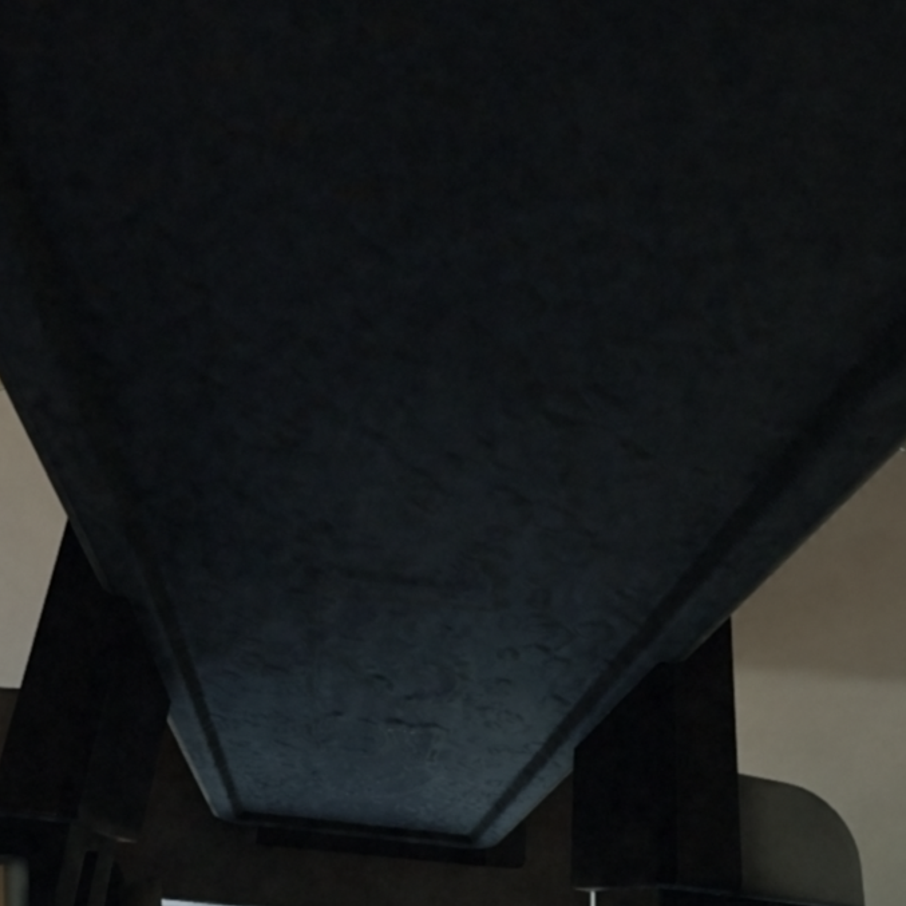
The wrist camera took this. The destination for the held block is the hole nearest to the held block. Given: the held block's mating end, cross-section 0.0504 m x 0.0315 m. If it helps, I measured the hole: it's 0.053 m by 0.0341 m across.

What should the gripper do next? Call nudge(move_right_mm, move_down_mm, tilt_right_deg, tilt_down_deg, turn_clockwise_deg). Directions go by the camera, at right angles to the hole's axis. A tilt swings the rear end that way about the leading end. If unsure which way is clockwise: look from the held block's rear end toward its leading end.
nudge(5.3, 1.2, 0, 5, -1)

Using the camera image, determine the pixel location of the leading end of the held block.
(362, 756)

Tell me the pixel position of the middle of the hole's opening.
(389, 765)

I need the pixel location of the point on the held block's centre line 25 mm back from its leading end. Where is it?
(371, 705)

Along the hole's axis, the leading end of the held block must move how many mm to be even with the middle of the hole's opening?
Can't tell exactly from nearly end-on: probably 0 to 6 mm. A look from the side would help.

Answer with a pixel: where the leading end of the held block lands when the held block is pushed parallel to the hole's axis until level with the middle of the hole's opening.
(361, 758)

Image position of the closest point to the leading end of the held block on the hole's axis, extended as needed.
(390, 763)
